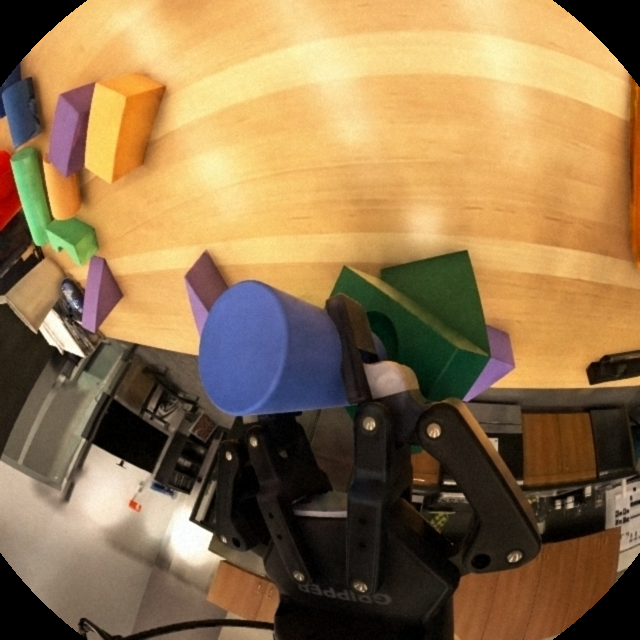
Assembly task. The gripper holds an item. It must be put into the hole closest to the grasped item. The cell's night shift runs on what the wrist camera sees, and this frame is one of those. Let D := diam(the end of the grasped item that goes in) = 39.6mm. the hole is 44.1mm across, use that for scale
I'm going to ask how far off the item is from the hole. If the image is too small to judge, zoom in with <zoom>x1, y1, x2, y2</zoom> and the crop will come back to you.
<zoom>170, 230, 520, 580</zoom>
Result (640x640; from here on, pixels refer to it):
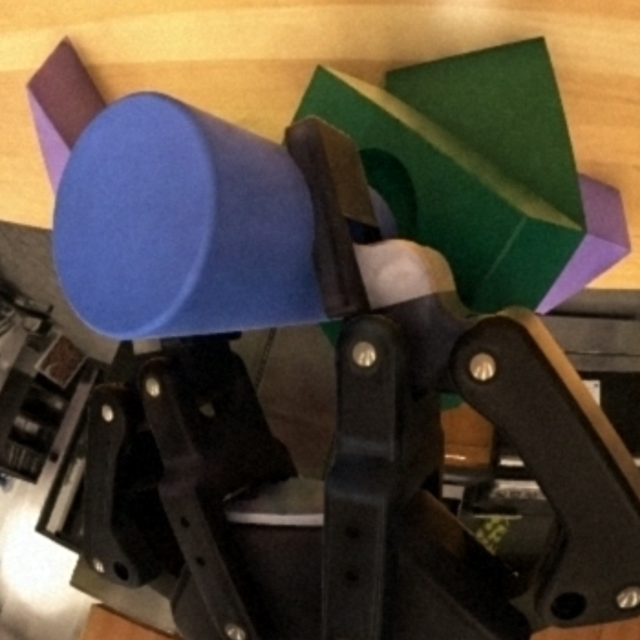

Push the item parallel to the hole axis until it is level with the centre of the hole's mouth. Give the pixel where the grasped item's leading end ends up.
[356, 250]

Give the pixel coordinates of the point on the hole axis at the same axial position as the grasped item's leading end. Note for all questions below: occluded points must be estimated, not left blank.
[336, 219]

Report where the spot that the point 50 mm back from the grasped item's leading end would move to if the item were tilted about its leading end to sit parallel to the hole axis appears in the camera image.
[158, 219]

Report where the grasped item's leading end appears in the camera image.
[332, 247]

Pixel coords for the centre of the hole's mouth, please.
[360, 223]

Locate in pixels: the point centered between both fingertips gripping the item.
[243, 161]

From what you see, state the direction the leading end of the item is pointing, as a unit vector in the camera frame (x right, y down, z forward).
[0.54, 0.22, 0.81]

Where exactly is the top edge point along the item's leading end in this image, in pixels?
[345, 176]

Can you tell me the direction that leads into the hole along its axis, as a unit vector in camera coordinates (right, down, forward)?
[0.84, 0.21, 0.50]

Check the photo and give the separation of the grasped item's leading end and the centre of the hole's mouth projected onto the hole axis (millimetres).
8.9 mm

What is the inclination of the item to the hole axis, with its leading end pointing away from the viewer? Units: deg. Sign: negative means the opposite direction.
25.4

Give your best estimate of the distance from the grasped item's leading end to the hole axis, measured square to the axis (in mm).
7.9 mm
